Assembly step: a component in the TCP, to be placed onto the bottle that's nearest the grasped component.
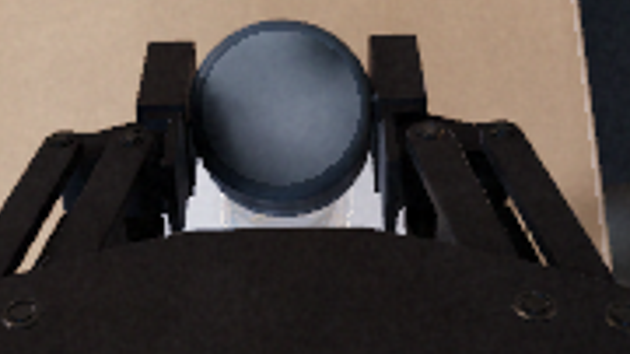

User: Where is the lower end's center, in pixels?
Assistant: [284, 130]

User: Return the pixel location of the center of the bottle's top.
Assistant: [281, 183]

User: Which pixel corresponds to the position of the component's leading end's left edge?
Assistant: [197, 141]

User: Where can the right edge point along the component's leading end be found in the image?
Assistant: [372, 119]

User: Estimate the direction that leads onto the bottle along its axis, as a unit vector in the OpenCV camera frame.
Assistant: [0.06, 0.31, 0.95]

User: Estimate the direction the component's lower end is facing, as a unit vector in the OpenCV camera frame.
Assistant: [0.07, 0.21, 0.98]

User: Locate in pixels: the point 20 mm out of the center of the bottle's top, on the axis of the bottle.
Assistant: [277, 156]

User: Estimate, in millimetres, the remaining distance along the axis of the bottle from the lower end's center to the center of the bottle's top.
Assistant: Can't tell exactly from this far: about 46 to 73 mm. A closer look would help.

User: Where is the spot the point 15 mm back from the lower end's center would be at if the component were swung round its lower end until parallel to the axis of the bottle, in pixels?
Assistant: [280, 100]

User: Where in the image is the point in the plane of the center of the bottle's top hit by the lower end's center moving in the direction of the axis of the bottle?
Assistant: [293, 214]

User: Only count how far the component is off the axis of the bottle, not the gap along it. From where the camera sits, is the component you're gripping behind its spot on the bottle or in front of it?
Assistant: In front

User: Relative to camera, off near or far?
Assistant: Near

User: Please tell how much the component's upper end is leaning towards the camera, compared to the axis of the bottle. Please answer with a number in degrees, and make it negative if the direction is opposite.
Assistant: 6

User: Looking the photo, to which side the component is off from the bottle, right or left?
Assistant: Right

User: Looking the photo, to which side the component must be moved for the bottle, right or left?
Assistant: Left
